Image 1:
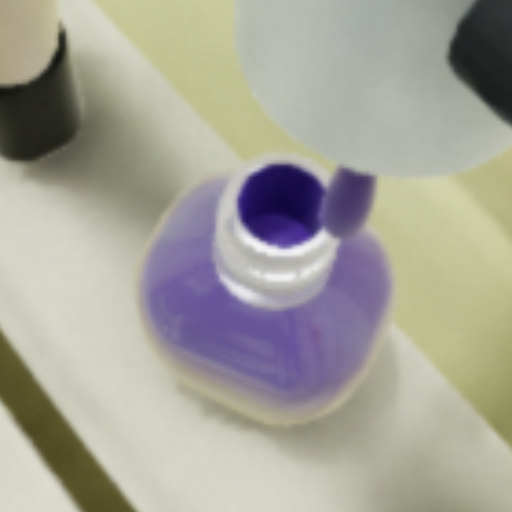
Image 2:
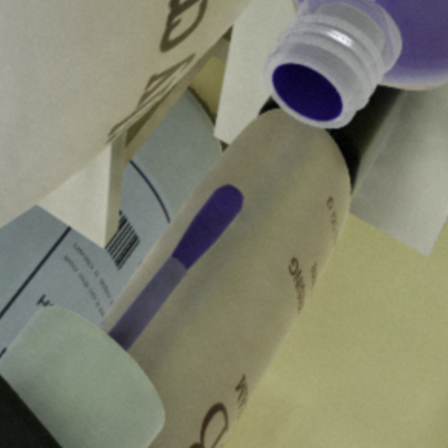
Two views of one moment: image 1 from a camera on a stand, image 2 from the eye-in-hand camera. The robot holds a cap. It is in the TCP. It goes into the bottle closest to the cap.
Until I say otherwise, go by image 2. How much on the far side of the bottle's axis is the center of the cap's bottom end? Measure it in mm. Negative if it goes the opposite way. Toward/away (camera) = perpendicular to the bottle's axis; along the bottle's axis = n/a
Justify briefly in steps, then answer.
Image 2: leading end at (233, 192), bottle at (306, 93)
Image 1: leading end at (341, 223), bottle at (283, 204)
Let g be the gap along the axis, d the offset away from image 2's camera, and s the offset to the right in image 2
s ≈ -0.4 mm
In image 2 it looks 15.1 mm out along the axis: 0.79 g + 0.62 d = 15.1
In image 1 it looks -0.6 mm out along the axis: 0.42 g - 0.7 d + 0.58 s = -0.6
Solving: g = 12.7 mm, d = 8.2 mm
Final answer: +8.2
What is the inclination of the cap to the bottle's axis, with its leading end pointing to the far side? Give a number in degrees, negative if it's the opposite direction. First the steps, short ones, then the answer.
Leading end at (233, 192)
30 mm back along its center line: (86, 383)
If it were straight, that would be at (97, 391)
The difference has a component of 1.3 px to the far side
At about 3.35 px/mm, that's 1.3 / 3.35 = 0.4 mm
Its back end leans asin(0.4 / 30) = 1° that way, so its leading end points to the near side
Final answer: -1
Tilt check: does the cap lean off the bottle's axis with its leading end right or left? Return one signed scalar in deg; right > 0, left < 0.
+3
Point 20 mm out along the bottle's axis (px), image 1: (303, 97)
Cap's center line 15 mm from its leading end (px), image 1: (366, 140)
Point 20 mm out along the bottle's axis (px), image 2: (227, 208)
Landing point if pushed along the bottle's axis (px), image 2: (281, 123)
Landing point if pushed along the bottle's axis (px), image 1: (322, 275)
